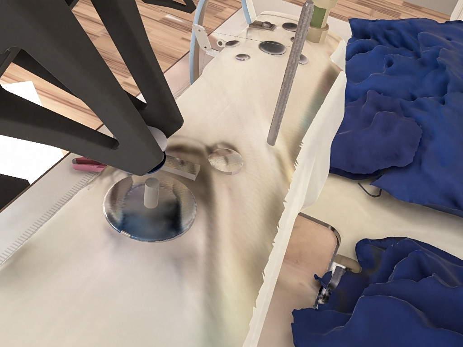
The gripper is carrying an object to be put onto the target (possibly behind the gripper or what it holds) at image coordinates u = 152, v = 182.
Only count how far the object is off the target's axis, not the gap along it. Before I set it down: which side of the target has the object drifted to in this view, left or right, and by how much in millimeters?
Left, 5.6 millimeters
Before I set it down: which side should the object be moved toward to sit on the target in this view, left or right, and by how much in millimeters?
Right, 5.6 millimeters
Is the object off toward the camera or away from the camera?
away from the camera
